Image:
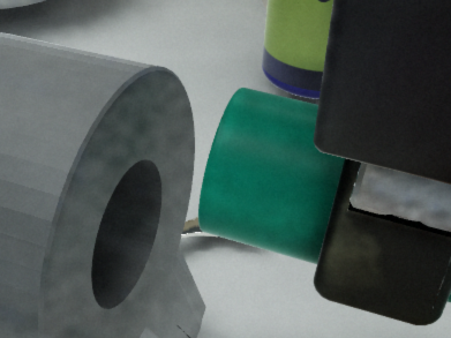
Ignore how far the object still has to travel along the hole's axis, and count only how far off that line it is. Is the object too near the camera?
Yes
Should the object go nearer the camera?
No
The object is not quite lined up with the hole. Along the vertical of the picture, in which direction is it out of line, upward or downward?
Upward
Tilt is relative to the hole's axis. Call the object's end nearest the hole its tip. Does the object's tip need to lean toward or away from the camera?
It needs to lean away from the camera.
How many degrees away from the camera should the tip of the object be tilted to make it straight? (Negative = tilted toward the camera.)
7°
